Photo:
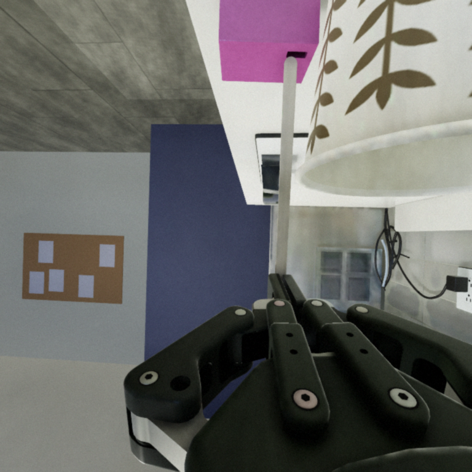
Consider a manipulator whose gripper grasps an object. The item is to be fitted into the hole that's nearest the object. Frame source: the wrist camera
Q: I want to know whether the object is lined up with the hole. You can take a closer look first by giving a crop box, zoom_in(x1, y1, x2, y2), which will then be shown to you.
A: zoom_in(250, 10, 350, 110)
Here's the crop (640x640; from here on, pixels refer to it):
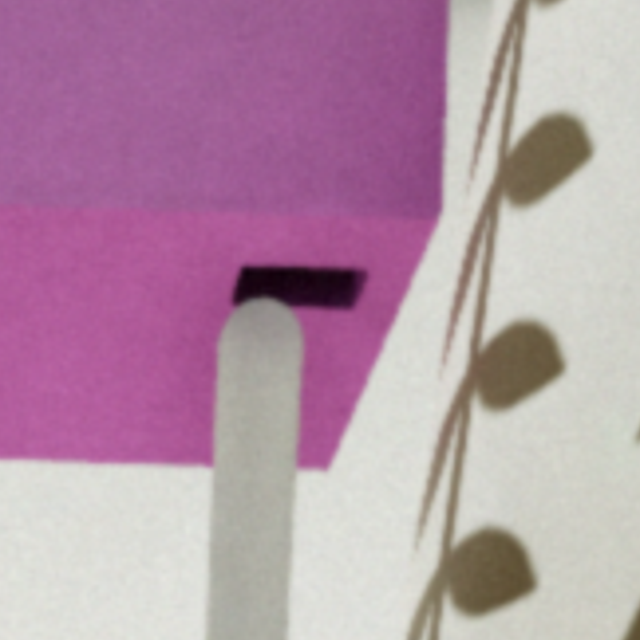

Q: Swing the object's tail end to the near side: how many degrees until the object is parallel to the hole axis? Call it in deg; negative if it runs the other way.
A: 14.0

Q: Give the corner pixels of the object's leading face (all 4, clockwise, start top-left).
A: (229, 296), (299, 297), (295, 304), (226, 302)

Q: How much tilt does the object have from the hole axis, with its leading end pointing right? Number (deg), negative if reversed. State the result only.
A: 1.2

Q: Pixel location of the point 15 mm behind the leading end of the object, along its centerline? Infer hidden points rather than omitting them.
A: (252, 507)

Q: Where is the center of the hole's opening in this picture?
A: (299, 287)

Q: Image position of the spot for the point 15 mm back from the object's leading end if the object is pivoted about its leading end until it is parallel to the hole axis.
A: (256, 488)

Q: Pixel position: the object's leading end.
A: (262, 300)

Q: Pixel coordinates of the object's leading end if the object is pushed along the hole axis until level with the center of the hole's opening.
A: (263, 283)

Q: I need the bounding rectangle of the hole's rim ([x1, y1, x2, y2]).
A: [229, 265, 370, 309]

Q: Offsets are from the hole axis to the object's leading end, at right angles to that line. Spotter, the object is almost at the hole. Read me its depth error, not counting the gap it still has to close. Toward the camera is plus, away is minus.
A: +0.9 mm

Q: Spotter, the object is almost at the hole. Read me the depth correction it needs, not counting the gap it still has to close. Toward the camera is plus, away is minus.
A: -0.9 mm
